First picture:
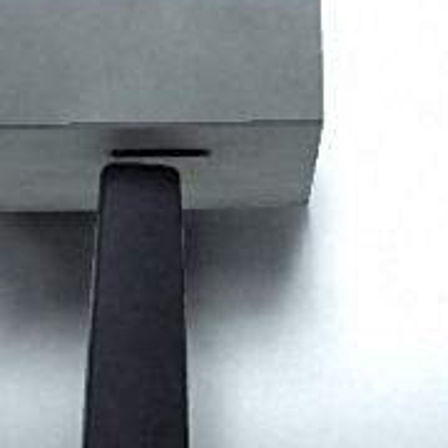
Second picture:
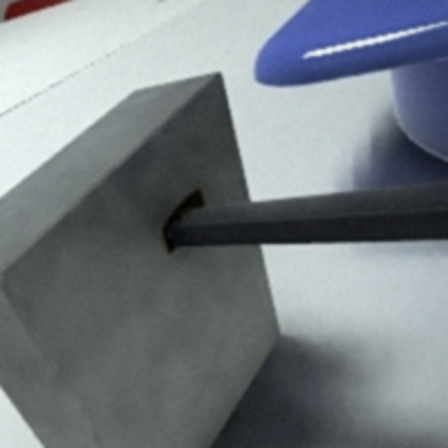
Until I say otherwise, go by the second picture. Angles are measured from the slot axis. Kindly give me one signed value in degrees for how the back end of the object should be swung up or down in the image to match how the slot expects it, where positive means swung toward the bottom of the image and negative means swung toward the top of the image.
+4°

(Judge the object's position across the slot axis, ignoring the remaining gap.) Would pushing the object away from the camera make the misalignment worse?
No

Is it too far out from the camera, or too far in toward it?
Too far in toward the camera, 2.0 mm.

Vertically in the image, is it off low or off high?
Low

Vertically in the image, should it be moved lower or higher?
Higher

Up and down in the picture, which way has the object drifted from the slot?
Down

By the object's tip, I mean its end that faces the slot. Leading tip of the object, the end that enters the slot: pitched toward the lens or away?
Away

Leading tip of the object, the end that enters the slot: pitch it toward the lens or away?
Toward the lens

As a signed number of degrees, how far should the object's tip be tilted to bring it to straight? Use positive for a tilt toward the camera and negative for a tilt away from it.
+2°

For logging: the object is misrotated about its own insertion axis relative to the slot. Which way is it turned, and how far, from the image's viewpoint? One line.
clockwise 16 degrees

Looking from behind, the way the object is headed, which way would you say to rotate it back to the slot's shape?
Counterclockwise.

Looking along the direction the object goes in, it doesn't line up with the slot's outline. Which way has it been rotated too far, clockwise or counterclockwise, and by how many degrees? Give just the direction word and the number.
clockwise 16
